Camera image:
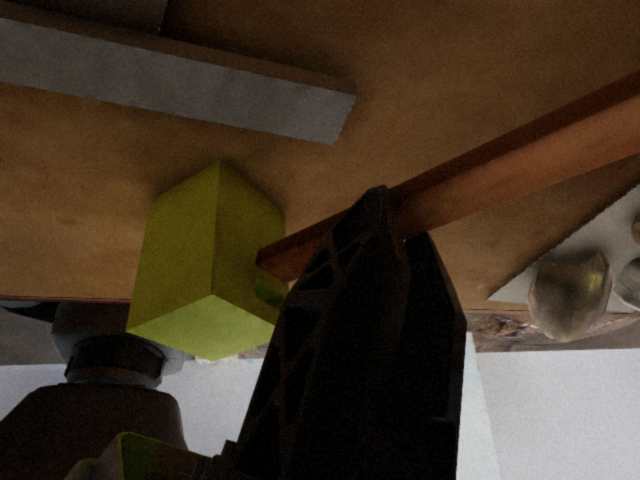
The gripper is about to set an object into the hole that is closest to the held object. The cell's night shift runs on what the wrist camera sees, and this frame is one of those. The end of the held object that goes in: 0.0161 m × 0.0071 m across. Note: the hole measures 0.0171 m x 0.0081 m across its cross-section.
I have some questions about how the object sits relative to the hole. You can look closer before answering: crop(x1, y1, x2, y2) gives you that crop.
crop(210, 170, 360, 320)
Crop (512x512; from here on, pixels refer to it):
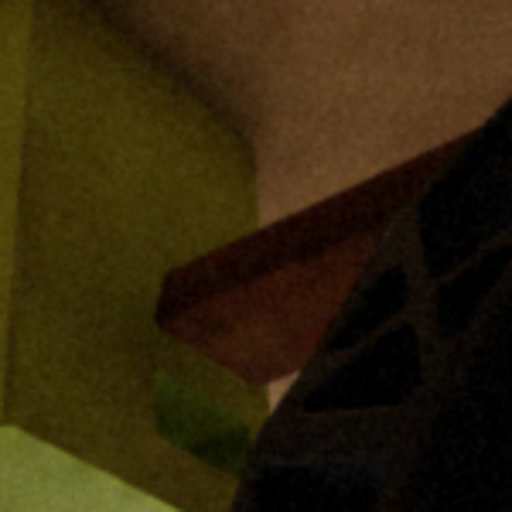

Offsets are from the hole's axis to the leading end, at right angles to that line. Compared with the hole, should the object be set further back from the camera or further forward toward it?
Further forward

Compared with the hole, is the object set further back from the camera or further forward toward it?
Further back

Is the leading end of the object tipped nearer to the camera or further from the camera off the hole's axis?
further

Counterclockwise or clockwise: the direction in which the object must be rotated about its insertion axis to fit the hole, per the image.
counterclockwise

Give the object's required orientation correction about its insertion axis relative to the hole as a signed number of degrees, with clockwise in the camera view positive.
-7°

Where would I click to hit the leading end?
(213, 330)

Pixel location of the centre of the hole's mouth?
(204, 428)

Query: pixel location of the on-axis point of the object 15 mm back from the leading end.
(309, 290)

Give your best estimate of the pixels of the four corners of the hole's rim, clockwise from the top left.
(154, 366), (248, 423), (251, 487), (154, 433)

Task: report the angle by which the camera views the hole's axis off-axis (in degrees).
58

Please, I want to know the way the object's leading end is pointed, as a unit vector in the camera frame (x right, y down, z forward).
[-0.73, 0.32, 0.60]

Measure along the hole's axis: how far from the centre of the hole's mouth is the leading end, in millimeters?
5.0 mm

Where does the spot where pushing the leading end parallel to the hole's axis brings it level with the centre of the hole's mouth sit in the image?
(177, 345)
